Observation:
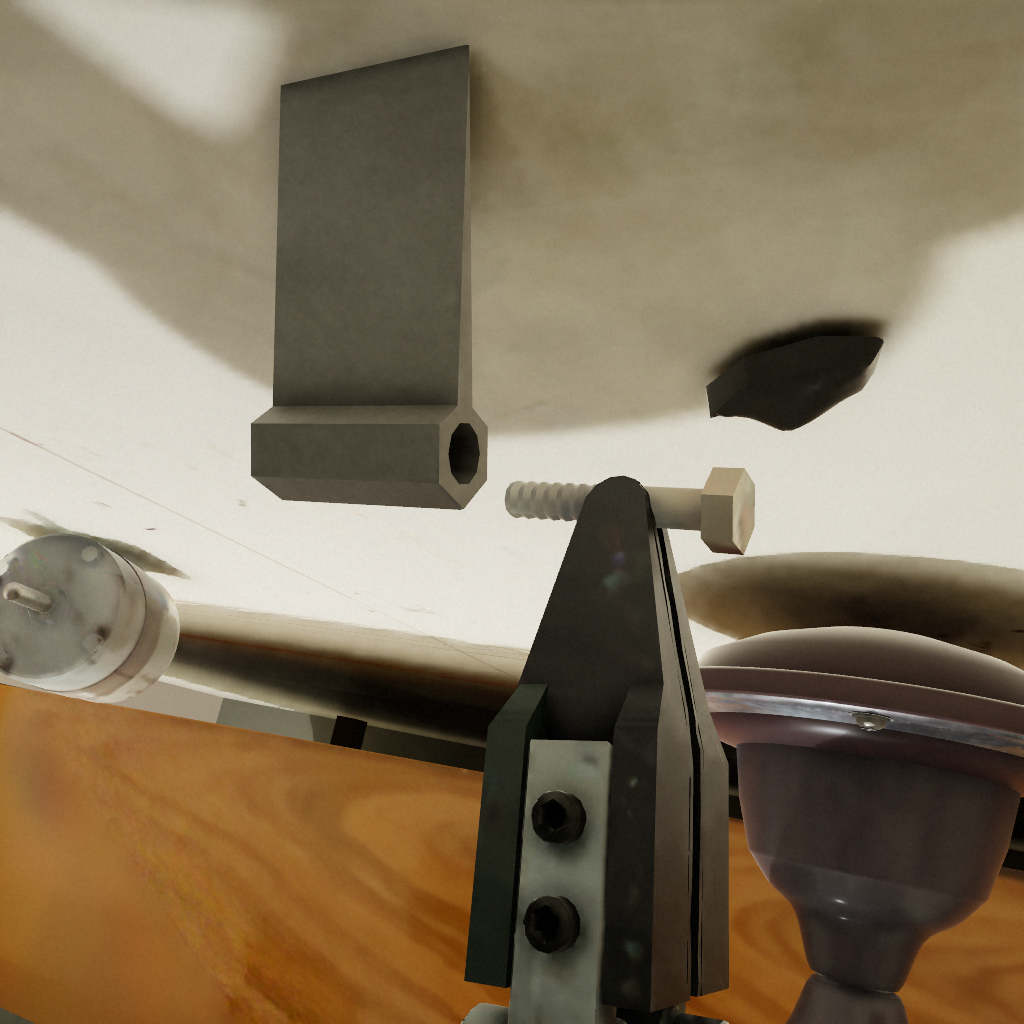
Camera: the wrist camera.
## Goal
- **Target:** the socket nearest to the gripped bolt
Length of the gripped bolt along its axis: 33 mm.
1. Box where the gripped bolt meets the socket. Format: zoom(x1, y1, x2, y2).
zoom(370, 330, 780, 740)
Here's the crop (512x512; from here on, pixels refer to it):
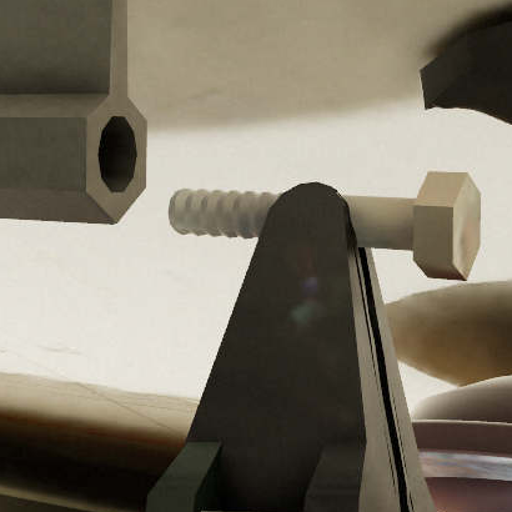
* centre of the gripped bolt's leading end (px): (178, 210)
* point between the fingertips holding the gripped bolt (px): (321, 180)
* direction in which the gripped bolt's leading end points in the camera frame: [-0.86, -0.06, 0.51]
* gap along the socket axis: 8.3 mm
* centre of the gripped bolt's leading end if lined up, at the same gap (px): (180, 155)
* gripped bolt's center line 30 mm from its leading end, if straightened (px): (438, 223)
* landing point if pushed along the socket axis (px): (116, 208)
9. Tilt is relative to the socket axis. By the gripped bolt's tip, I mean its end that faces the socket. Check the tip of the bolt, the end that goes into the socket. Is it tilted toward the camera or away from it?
Away from it
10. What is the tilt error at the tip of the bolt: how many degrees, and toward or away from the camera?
4° away from the camera
